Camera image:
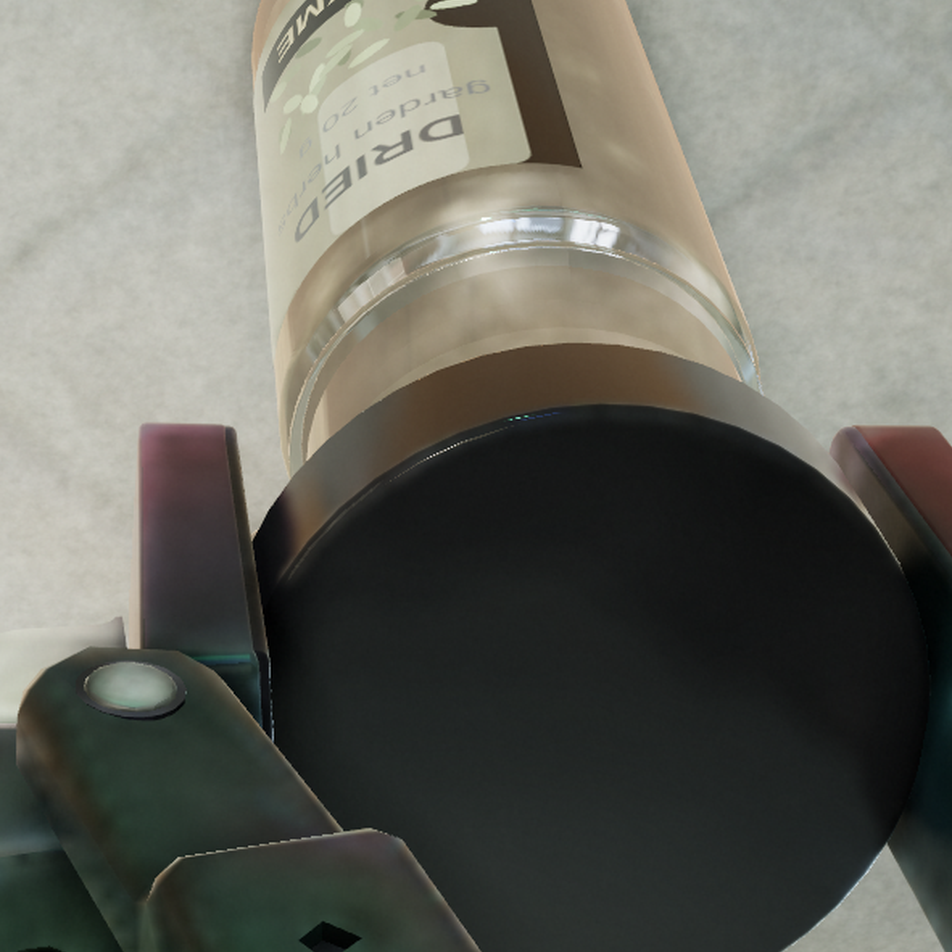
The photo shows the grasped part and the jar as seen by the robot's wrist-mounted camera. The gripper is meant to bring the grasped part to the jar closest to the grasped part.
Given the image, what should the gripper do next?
Tilt the grasped part's tail end 4° left and 11° to the far side, pivoting on its leading end. Shift the grasped part 11.1 mm to the far side. Then guide it straight on.
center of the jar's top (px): x=542, y=523
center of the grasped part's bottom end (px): x=556, y=652
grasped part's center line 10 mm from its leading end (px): x=582, y=727
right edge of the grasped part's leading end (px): x=884, y=575
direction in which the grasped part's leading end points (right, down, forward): [-0.03, -0.37, 0.93]
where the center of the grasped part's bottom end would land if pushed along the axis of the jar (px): x=504, y=410
